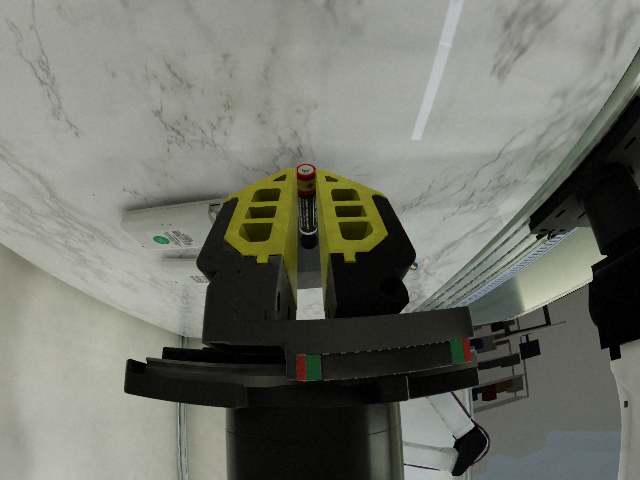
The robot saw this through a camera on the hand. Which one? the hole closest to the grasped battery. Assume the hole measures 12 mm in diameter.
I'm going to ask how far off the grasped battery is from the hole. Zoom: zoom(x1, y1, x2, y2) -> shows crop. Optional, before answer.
zoom(250, 190, 350, 290)
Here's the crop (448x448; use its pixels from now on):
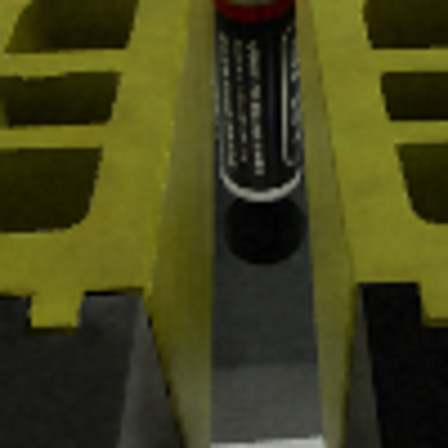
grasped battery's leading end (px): (261, 174)
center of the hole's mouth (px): (263, 227)
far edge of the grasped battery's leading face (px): (259, 144)
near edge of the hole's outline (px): (266, 265)
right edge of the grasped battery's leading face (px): (301, 171)
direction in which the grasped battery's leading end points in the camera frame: [0.00, 0.60, 0.80]
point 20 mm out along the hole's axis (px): (258, 157)
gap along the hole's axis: 18.8 mm
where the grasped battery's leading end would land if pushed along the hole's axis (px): (266, 239)
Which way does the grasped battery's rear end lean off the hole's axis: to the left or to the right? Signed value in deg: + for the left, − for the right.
-1.0
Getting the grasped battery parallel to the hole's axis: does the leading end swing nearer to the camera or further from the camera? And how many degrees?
further, 10.1°
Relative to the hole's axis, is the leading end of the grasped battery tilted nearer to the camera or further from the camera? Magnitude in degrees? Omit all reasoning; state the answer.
nearer, 10.1°
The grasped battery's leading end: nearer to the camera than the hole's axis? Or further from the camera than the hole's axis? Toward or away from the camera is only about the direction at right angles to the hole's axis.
nearer
